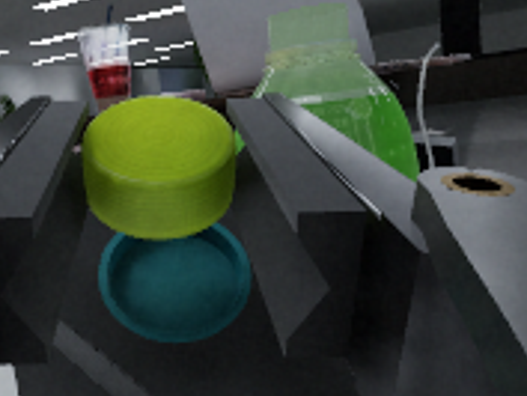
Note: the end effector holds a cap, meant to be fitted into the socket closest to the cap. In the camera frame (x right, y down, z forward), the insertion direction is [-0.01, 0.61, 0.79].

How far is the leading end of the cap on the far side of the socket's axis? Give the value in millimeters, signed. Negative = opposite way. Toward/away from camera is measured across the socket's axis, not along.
1.6
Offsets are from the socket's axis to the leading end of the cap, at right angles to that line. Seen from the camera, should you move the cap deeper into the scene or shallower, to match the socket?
Shallower
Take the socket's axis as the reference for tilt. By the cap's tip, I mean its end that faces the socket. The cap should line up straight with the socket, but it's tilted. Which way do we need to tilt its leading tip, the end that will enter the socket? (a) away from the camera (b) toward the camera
a
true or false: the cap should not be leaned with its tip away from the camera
false
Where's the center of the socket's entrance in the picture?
(174, 271)
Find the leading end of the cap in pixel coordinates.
(159, 185)
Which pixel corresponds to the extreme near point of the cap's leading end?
(157, 240)
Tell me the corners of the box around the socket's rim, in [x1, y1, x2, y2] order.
[106, 217, 242, 334]
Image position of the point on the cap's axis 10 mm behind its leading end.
(159, 147)
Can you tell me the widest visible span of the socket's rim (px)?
136
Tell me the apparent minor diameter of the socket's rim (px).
116
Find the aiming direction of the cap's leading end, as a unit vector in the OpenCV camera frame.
[0.01, 0.72, 0.69]
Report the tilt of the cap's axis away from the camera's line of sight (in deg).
49
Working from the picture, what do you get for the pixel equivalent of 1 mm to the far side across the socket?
3.5
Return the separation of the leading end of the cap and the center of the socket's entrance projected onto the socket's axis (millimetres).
31.1
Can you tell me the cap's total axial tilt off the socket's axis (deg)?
9
